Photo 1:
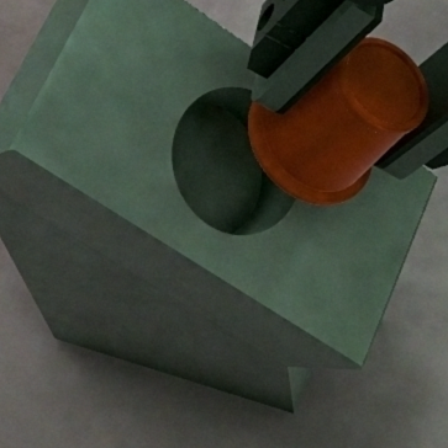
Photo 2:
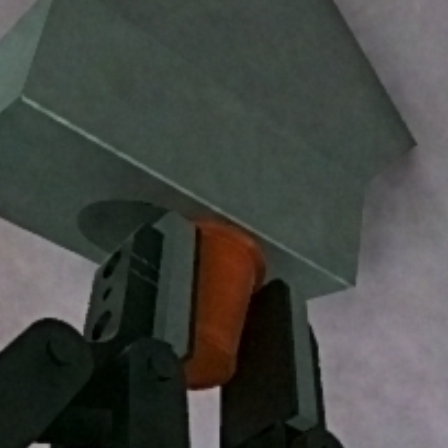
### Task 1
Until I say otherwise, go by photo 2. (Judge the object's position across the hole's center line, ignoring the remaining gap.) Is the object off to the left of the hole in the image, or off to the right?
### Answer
It's off to the right.
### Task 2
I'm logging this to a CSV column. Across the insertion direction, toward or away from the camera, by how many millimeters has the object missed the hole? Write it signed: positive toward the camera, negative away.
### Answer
3
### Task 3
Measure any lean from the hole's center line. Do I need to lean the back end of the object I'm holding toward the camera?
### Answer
No.
